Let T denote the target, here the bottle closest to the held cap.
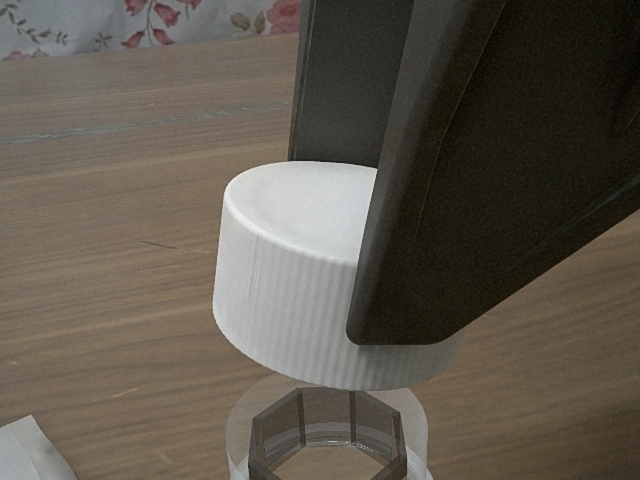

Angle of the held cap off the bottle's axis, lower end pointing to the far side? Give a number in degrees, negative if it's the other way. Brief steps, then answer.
If it were straight, the held cap would be seen about 56° from end-on
It's seen about 60° from end-on
Its tail end leans 60 - 56 = 4° to the far side, so its lower end points to the near side
Answer: -4
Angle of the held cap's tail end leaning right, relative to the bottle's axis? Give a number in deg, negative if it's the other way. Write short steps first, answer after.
Lower end at (337, 315)
10 mm back along its center line: (348, 255)
If it were straight, that would be at (335, 256)
The difference has a component of 13.1 px right
At about 7.01 px/mm, that's 13.1 / 7.01 = 1.9 mm
Its tail end leans asin(1.9 / 10) = 11° that way, so its lower end points left
Answer: 11
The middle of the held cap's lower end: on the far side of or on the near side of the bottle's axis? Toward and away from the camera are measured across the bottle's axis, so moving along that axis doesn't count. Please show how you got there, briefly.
Lower end at (337, 315), bottle at (326, 436)
Gap along the axis ≈ 21.2 mm
Pushed straight on, it lands at (341, 423)
Its miss has a component of 11.8 px to the far side
Scale that way ≈ 4.38 px/mm
Offset = 11.8 / 4.38 = 2.7 mm
Answer: far side
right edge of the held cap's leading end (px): (458, 330)
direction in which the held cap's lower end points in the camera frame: [-0.15, 0.90, 0.41]
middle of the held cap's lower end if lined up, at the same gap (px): (321, 326)
